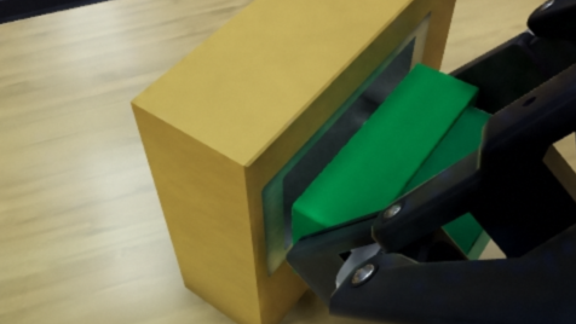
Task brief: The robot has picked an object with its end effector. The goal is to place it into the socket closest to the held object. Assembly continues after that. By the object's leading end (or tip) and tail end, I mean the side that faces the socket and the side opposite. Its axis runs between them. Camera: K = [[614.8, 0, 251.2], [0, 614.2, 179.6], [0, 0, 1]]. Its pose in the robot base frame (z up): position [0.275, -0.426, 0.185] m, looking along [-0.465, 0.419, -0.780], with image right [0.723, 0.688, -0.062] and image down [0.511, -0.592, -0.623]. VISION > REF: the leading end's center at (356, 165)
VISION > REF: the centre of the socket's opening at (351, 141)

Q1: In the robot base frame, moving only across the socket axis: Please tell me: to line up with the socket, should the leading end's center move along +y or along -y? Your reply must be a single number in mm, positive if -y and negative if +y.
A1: -2.4

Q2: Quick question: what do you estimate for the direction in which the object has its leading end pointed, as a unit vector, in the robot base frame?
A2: [-0.99, -0.10, -0.01]

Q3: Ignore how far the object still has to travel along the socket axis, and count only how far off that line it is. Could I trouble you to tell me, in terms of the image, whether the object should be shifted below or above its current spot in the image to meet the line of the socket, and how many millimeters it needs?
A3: Above, 5.3 mm

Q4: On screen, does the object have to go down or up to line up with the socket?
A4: Up

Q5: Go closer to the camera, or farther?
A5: Closer.

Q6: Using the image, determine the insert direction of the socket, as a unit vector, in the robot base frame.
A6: [-1.00, -0.10, 0.00]

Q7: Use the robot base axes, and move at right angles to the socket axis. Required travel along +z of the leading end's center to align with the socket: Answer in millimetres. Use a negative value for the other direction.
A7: 5.5

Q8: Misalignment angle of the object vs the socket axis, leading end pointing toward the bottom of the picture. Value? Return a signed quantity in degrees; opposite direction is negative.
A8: 1

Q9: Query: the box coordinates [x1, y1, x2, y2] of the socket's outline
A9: [282, 35, 416, 251]

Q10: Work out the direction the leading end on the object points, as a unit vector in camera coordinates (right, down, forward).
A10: [-0.79, -0.44, 0.42]

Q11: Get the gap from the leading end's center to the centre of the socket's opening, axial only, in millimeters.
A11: 3.6 mm

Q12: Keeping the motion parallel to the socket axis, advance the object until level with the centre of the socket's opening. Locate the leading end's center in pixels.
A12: (345, 159)
